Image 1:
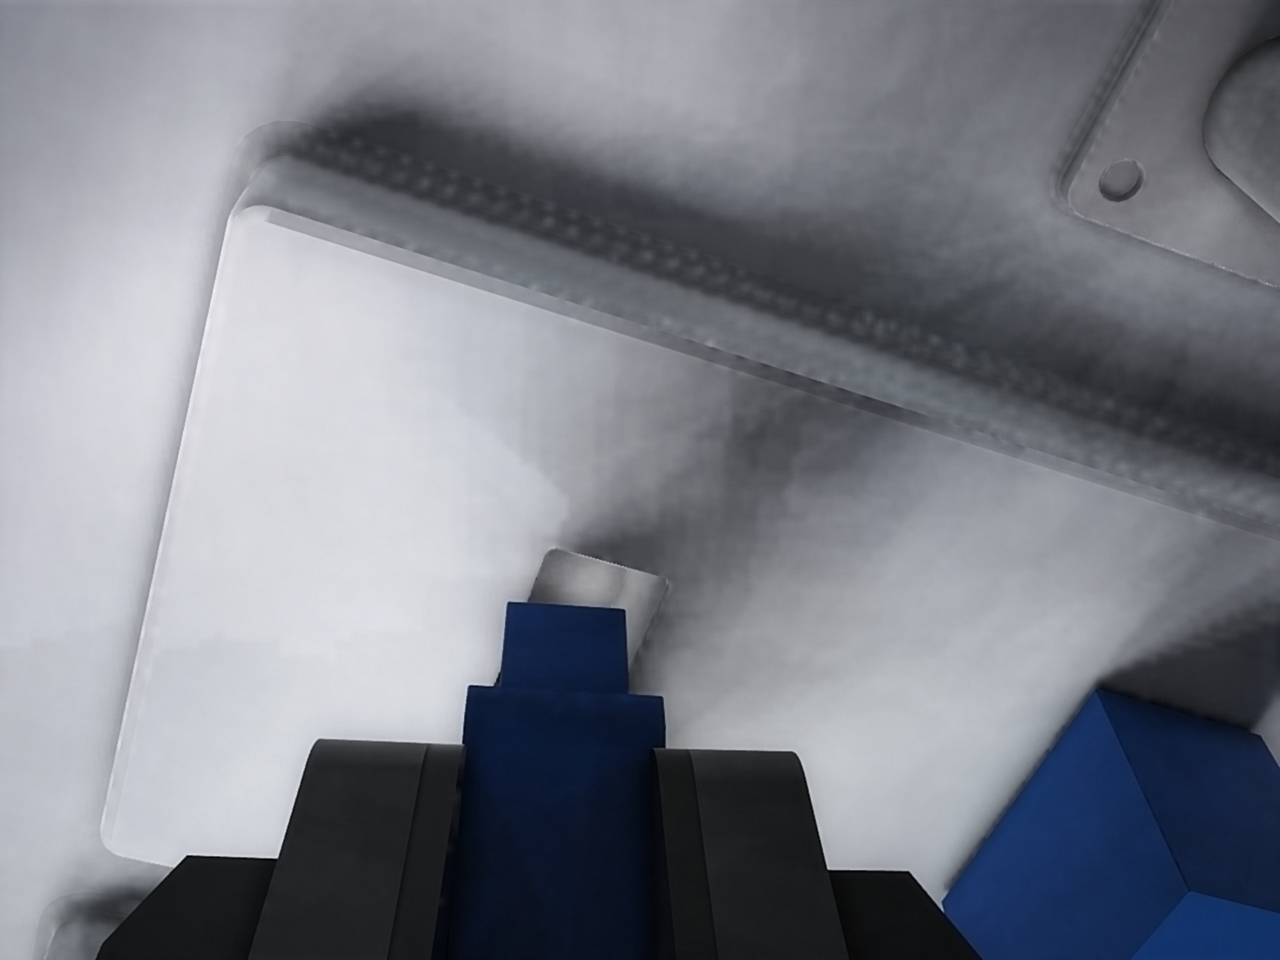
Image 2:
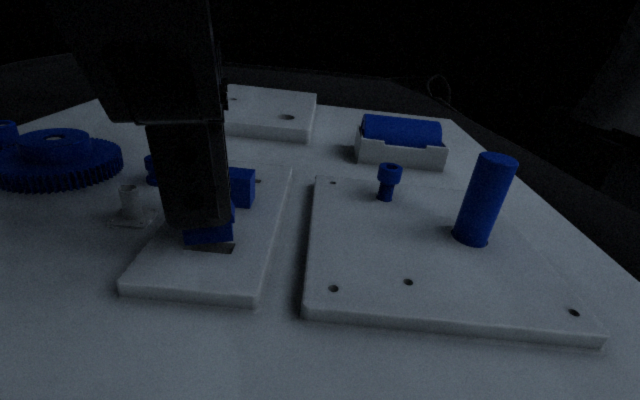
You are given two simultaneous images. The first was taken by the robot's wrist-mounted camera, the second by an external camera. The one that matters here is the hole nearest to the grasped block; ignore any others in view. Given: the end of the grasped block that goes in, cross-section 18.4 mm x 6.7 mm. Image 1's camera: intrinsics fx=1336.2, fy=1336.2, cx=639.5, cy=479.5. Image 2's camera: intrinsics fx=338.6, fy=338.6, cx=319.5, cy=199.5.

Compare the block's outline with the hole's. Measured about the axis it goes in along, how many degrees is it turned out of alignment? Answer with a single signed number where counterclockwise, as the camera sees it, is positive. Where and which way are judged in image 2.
+13 degrees
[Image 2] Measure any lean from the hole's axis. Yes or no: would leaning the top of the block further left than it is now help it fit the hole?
no
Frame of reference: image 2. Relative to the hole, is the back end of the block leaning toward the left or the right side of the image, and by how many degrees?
Toward the left side, 4 degrees
